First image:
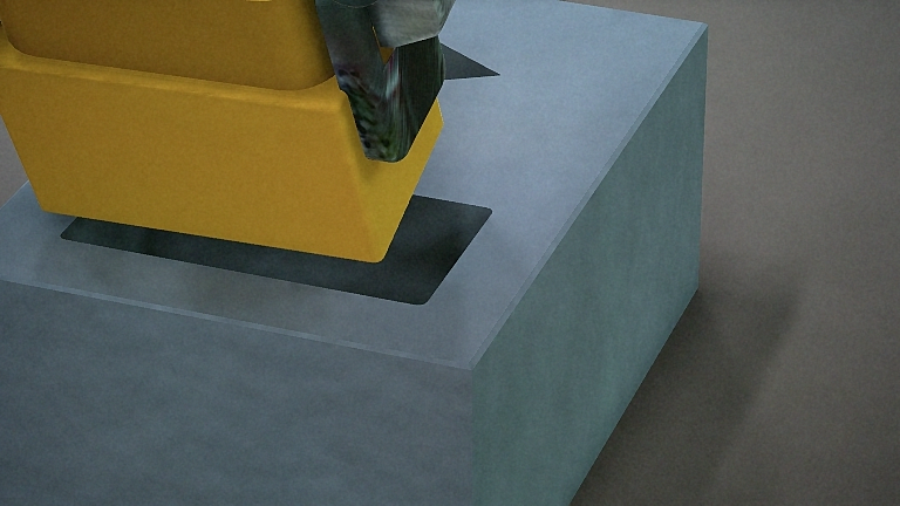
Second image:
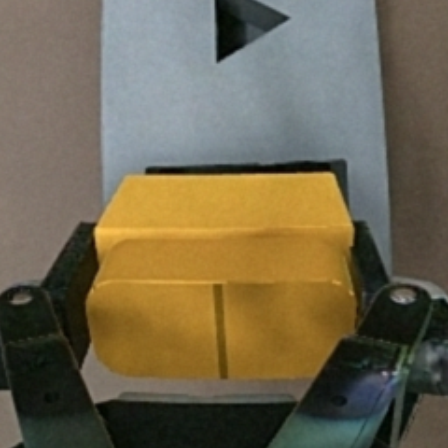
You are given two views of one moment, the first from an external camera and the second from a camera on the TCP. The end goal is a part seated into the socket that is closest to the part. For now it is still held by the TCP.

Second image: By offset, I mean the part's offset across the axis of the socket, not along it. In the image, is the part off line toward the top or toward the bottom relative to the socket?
Toward the bottom
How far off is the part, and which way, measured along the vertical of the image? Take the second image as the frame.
1.5 mm toward the bottom
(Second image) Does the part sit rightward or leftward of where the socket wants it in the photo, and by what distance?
Leftward, 5.5 mm
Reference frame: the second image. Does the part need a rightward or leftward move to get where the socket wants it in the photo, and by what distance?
Rightward, 5.5 mm
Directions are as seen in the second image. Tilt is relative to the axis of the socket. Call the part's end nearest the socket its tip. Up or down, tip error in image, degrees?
Up 21.5°
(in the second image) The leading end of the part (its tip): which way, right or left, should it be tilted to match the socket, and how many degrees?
Left, 1.9°
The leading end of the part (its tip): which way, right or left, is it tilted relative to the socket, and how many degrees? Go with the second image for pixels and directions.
Right, 1.9°
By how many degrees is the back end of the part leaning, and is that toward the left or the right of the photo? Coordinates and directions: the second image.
1.9°, toward the left.
